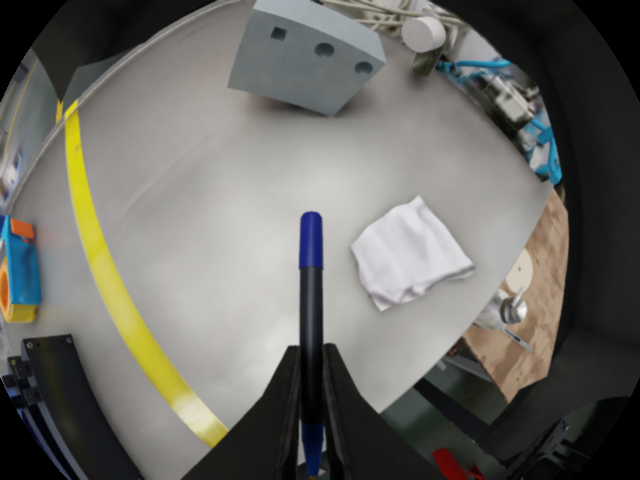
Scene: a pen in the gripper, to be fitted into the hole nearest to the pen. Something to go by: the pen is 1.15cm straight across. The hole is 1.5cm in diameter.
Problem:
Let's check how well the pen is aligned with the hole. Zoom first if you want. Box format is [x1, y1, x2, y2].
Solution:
[80, 0, 440, 360]
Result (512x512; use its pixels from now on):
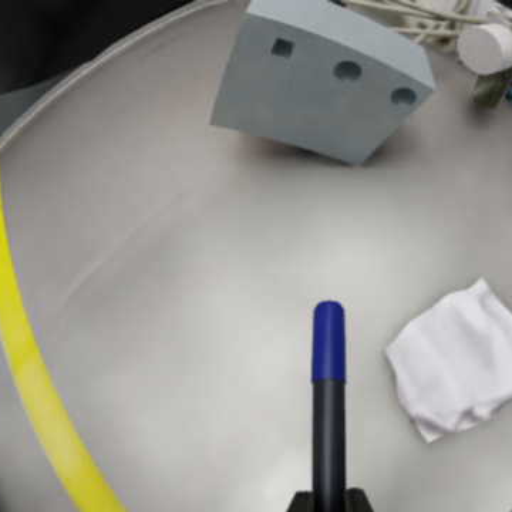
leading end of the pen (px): x=329, y=306
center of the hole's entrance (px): x=347, y=71
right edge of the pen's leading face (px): x=344, y=306
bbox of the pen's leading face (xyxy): [314, 299, 344, 313]
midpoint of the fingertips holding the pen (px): x=329, y=501
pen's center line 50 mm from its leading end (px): x=328, y=451
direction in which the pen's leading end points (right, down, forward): [-0.01, -0.93, 0.37]
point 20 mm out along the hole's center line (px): x=347, y=92
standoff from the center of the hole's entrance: 134 mm
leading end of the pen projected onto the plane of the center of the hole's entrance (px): x=335, y=76
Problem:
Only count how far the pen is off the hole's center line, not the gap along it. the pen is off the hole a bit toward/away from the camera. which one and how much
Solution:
away, 3 mm
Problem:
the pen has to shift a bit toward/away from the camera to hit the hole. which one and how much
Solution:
toward, 3 mm
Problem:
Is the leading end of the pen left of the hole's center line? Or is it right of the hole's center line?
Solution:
left
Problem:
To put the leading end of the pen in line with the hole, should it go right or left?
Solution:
right
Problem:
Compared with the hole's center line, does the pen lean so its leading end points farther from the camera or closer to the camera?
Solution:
farther
